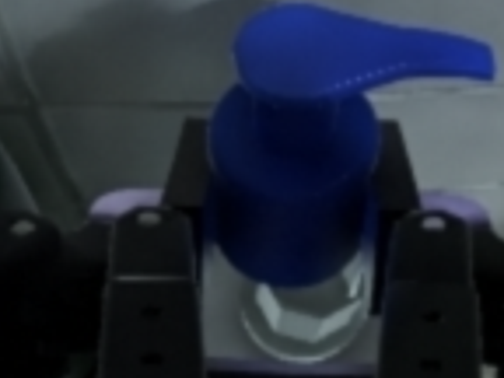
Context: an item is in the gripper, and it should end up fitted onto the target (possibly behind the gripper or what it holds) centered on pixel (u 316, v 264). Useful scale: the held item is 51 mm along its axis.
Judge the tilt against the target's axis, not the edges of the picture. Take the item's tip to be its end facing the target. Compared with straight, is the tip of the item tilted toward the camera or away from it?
The tip is tilted 13° toward the camera.

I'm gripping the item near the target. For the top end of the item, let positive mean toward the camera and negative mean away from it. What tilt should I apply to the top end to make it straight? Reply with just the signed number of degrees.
13

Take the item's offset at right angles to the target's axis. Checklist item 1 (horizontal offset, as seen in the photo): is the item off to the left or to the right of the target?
Left

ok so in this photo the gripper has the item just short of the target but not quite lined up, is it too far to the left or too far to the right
too far to the left

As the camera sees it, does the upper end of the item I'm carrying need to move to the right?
Yes

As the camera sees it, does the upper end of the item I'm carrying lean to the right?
No

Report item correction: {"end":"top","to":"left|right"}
{"end":"top","to":"right"}
